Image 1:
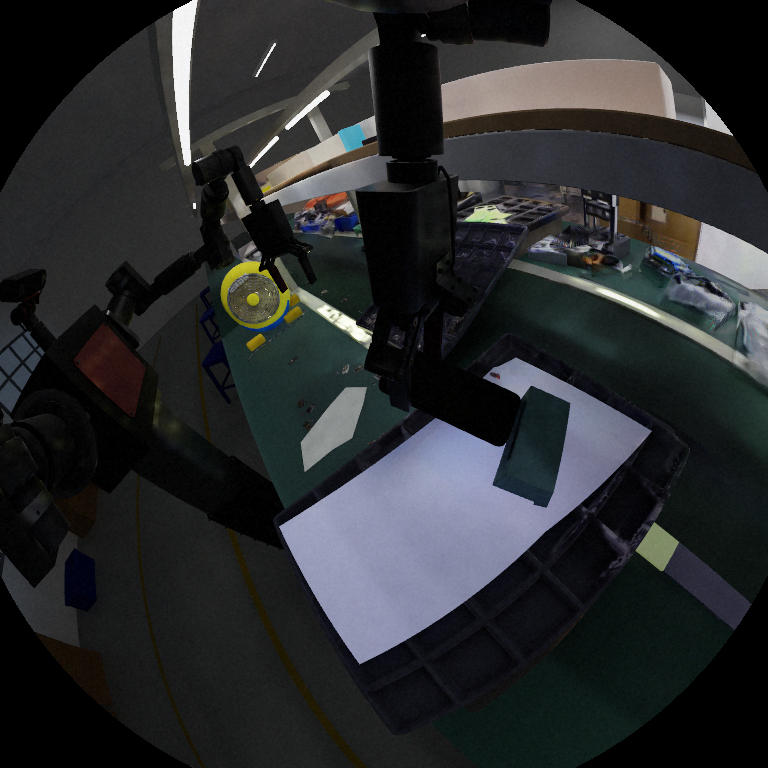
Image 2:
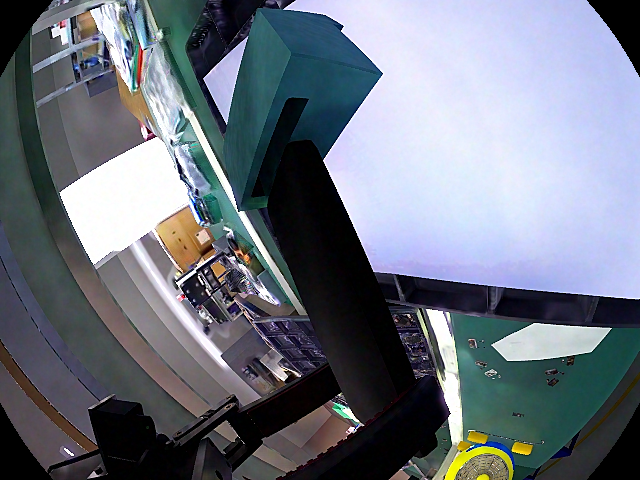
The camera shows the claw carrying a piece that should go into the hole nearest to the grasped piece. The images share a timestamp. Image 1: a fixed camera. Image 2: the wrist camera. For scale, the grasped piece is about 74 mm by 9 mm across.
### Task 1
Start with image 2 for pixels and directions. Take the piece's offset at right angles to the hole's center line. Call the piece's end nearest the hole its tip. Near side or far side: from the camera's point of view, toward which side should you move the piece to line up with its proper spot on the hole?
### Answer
Near side
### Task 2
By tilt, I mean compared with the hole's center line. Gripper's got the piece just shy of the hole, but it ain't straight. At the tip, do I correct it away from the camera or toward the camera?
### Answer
Away
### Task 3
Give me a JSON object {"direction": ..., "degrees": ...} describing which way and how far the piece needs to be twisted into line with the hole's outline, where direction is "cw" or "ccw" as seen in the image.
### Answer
{"direction": "cw", "degrees": 7.0}
